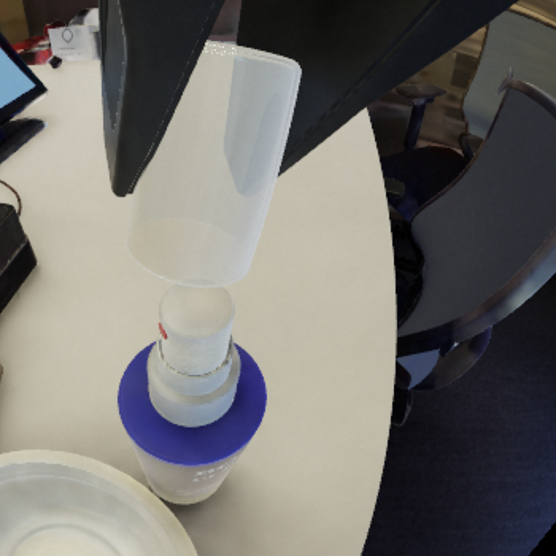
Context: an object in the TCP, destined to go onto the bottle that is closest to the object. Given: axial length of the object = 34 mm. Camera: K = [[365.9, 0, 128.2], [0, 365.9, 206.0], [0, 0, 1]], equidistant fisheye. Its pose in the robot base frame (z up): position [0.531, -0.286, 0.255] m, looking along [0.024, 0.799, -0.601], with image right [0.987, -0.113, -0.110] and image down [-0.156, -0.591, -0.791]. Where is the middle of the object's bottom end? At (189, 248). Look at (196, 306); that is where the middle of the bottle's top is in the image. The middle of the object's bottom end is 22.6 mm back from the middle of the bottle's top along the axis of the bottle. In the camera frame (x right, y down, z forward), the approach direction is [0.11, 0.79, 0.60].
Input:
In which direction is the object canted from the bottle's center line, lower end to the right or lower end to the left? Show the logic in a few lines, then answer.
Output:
Lower end at (189, 248)
30 mm back along its center line: (225, 72)
If it were straight, that would be at (184, 78)
The difference has a component of 42.8 px to the right
At about 7.23 px/mm, that's 42.8 / 7.23 = 5.9 mm
Its top leans asin(5.9 / 30) = 11° that way, so its lower end points to the left
Final answer: Left
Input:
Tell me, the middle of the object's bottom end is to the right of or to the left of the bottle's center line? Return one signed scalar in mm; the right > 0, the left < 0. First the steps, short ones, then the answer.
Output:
Lower end at (189, 248), bottle at (196, 306)
Gap along the axis ≈ 22.6 mm
Pushed straight on, it lands at (188, 321)
Its miss has a component of 8.1 px to the left
Scale that way ≈ 4.49 px/mm
Offset = 8.1 / 4.49 = 1.8 mm
Final answer: -1.8
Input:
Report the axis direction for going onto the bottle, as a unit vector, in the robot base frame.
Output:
[0.00, 0.00, -1.00]
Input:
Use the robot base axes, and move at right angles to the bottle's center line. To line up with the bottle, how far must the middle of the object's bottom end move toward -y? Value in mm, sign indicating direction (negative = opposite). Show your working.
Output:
Move to the right ≈ 1.8 mm, along [0.97, -0.25, 0.00]
Move away from the viewer ≈ 4.4 mm, along [0.25, 0.97, 0.00]
y: 1.8 × -0.25 + 4.4 × 0.97 = 3.8 mm
Final answer: -3.8
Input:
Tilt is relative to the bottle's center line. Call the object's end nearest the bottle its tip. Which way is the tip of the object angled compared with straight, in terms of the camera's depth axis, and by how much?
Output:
Toward the camera, 13°
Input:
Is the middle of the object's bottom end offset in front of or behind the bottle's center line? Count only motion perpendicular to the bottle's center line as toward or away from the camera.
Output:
In front
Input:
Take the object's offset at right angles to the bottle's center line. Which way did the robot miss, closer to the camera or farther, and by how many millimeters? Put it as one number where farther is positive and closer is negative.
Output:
-4.4 mm
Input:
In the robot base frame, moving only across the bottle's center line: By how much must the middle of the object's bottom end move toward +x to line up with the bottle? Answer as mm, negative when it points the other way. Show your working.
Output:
Move to the right ≈ 1.8 mm, along [0.97, -0.25, 0.00]
Move away from the viewer ≈ 4.4 mm, along [0.25, 0.97, 0.00]
x: 1.8 × 0.97 + 4.4 × 0.25 = 2.8 mm
Final answer: 2.8
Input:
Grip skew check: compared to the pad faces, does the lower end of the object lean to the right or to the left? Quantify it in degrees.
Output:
0°
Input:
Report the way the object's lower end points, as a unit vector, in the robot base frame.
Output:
[-0.25, -0.17, -0.95]
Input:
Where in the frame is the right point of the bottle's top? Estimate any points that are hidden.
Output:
(235, 306)
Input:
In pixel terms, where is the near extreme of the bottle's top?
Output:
(195, 338)
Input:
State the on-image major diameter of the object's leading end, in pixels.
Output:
127 px
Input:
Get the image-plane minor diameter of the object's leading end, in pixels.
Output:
66 px
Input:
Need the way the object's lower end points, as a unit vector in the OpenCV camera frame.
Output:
[-0.12, 0.89, 0.43]
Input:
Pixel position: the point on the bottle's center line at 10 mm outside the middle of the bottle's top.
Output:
(198, 277)
